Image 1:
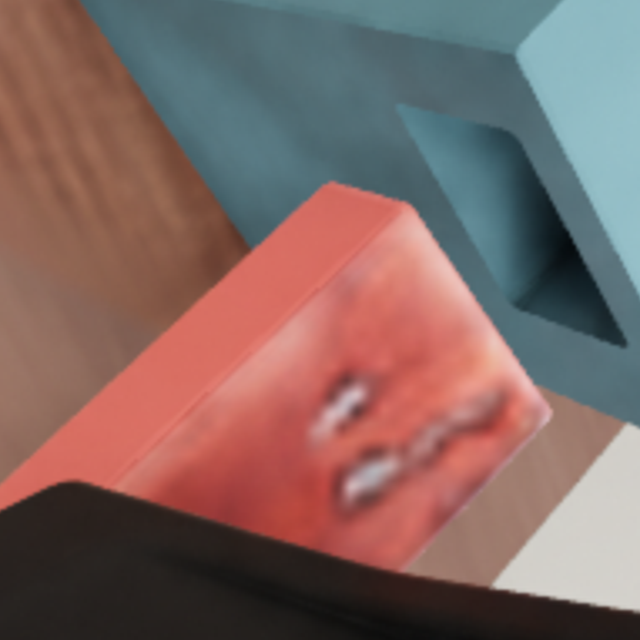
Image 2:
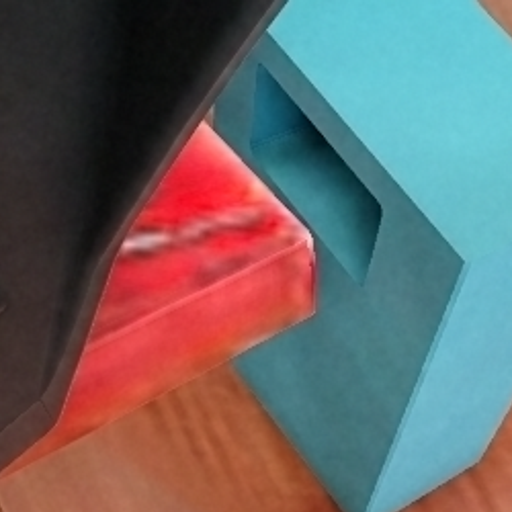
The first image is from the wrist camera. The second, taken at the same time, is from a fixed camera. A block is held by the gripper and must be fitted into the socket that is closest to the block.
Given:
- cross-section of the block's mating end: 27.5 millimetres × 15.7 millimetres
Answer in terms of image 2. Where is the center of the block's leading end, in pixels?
(260, 213)

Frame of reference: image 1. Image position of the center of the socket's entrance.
(512, 227)

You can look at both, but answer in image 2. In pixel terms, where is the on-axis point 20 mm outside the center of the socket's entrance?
(185, 229)

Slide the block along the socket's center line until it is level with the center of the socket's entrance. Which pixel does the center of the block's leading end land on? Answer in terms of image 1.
(503, 229)

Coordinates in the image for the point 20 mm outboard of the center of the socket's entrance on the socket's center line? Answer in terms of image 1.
(376, 376)

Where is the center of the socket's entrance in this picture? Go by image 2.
(311, 177)

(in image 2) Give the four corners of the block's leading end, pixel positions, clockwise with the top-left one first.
(199, 108), (317, 232), (319, 316), (212, 197)

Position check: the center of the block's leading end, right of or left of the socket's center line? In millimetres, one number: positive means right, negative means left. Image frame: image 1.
-0.5

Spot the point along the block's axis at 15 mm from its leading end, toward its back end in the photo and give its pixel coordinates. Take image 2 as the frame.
(162, 259)

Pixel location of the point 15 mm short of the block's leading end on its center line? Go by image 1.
(333, 403)

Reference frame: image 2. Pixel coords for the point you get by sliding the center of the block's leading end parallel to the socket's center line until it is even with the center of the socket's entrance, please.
(313, 191)

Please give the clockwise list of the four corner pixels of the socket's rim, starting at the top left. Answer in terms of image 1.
(391, 101), (515, 131), (633, 352), (510, 306)

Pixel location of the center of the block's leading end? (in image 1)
(444, 293)

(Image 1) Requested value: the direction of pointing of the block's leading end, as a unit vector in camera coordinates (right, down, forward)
[0.71, -0.65, 0.27]

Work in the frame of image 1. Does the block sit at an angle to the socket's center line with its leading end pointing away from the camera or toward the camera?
toward

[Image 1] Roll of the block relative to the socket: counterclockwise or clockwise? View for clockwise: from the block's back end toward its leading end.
counterclockwise

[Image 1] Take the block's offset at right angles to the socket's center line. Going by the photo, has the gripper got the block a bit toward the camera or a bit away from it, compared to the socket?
A bit away from the camera, 1.9 mm.

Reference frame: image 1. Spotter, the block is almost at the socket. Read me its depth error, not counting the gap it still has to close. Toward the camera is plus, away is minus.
-1.9 mm

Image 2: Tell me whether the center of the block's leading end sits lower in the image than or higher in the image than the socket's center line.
lower

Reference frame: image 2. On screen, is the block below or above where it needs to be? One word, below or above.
below
